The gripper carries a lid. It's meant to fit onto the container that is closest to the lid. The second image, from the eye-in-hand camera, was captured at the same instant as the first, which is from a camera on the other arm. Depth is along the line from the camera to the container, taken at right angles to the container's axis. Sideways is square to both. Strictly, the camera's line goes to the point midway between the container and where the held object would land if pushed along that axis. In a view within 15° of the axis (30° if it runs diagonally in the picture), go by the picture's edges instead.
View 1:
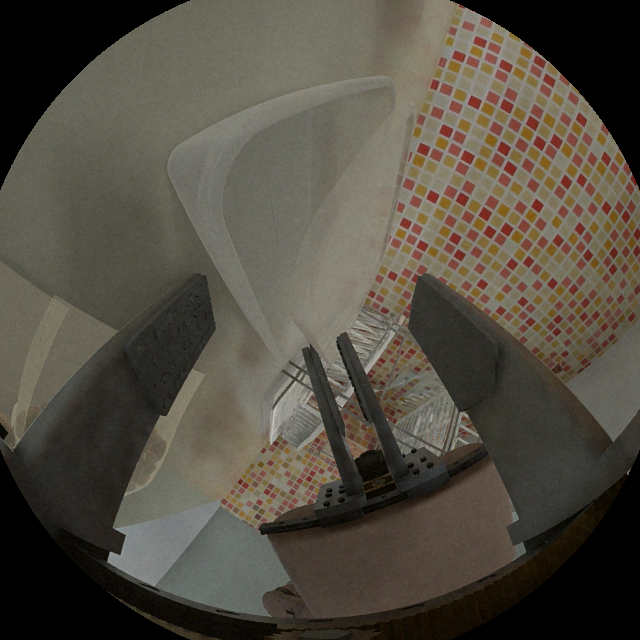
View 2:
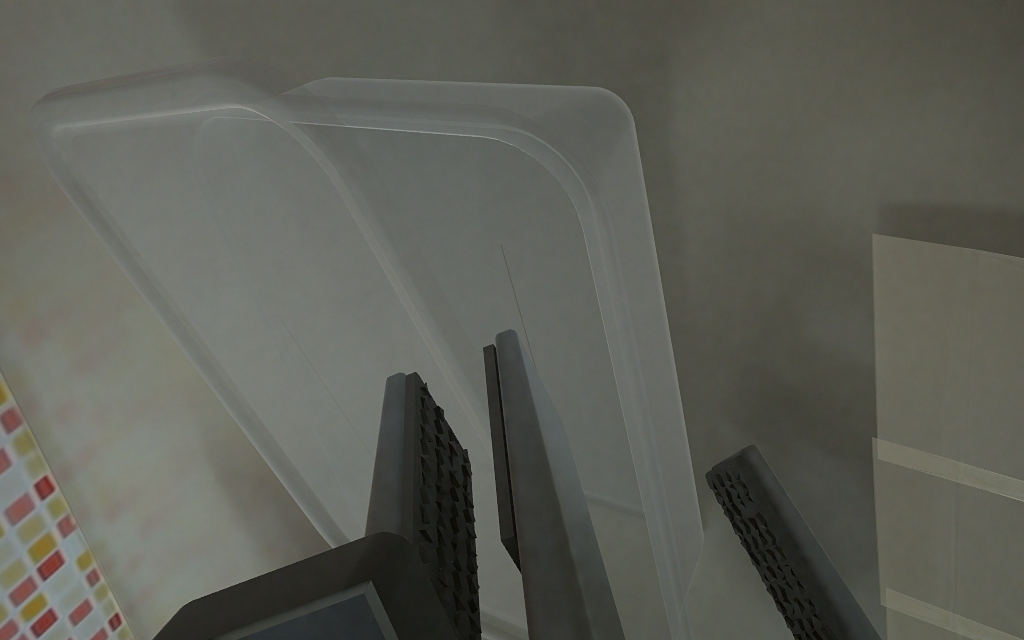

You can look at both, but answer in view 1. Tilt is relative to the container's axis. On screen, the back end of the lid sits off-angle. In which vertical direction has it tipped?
Up

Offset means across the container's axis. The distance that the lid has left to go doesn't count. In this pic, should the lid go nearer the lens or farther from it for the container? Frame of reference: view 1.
Nearer

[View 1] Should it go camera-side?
Yes.

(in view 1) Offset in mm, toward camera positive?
-20.0 mm
